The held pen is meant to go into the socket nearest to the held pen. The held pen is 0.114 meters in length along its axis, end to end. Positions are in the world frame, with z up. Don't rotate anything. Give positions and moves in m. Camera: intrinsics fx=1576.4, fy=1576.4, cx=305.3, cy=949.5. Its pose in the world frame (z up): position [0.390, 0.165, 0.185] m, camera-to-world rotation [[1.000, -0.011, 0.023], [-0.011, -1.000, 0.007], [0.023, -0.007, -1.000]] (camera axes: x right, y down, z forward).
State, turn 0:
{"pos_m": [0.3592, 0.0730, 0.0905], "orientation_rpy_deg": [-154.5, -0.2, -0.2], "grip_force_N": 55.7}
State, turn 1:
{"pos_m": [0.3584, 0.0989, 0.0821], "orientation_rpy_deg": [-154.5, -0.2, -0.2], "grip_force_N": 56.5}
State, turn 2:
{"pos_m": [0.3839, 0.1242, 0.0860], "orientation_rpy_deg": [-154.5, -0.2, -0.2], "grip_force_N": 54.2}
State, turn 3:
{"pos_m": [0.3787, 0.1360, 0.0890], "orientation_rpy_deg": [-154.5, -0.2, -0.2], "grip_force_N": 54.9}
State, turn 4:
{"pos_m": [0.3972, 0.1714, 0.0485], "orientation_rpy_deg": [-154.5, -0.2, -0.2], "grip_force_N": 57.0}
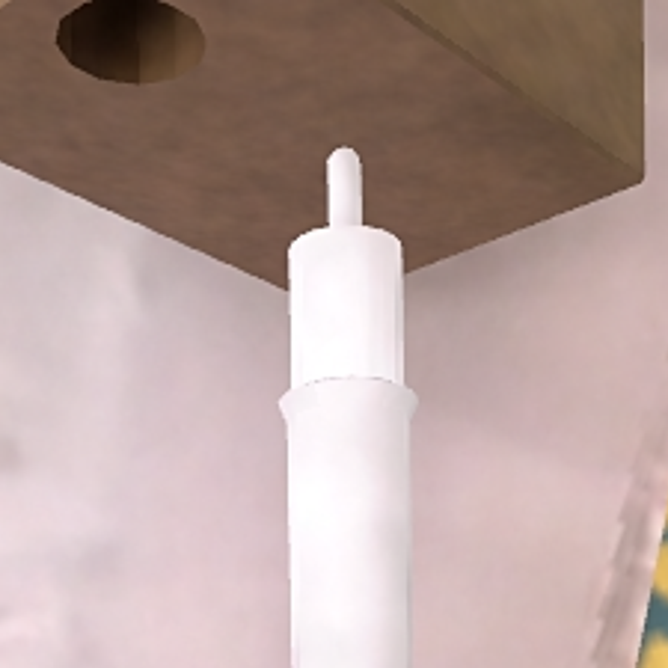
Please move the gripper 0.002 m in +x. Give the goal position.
[0.3992, 0.1714, 0.0485]
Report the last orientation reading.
[-154.5, -0.2, -0.2]
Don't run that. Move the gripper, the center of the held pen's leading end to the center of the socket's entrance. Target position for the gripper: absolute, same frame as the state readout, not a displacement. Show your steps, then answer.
Now at [0.3972, 0.1714, 0.0485]
Move by [-0.0176, 0.0077, 0.0022]
x: 0.3972 - 0.0176 = 0.3796
y: 0.1714 + 0.0077 = 0.1791
z: 0.0485 + 0.0022 = 0.0507
So: [0.3796, 0.1791, 0.0507]
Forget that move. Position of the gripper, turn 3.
[0.3787, 0.1360, 0.0890]
